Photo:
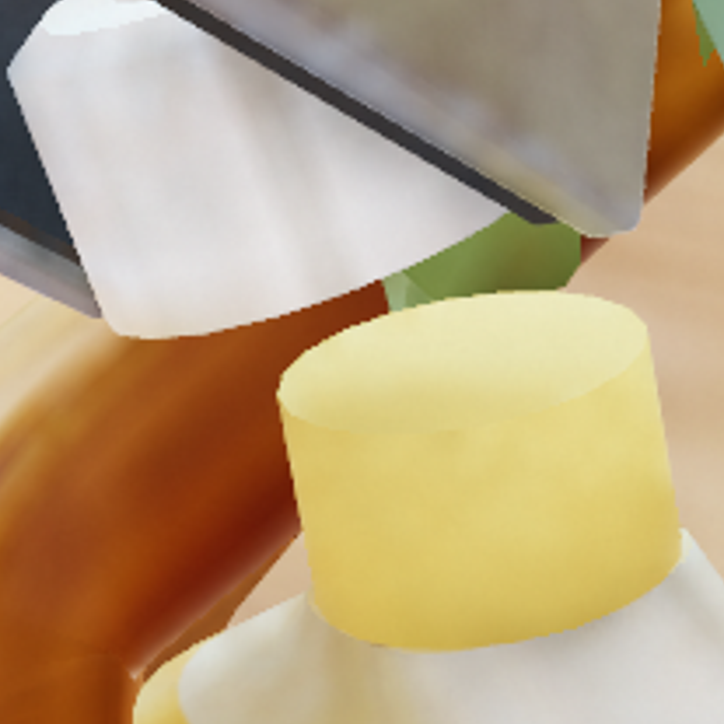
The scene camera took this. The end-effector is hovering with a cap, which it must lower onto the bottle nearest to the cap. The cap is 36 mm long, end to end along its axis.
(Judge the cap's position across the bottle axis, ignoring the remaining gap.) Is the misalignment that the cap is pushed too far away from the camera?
No

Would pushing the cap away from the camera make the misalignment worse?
No

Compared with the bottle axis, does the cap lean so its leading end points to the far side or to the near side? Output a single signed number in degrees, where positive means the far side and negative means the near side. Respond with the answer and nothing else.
-4

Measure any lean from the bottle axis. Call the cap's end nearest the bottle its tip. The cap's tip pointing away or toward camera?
toward

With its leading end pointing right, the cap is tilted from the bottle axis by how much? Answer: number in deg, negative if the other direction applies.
11

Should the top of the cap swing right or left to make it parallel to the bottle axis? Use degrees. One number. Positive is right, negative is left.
11
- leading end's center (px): (335, 230)
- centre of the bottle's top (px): (462, 360)
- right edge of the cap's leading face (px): (566, 143)
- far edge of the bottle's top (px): (449, 299)
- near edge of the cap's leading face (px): (340, 295)
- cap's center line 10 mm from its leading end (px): (278, 85)
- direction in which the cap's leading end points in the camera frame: [0.36, 0.92, 0.15]
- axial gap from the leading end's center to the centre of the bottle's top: 15.6 mm
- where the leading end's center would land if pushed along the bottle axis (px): (377, 459)
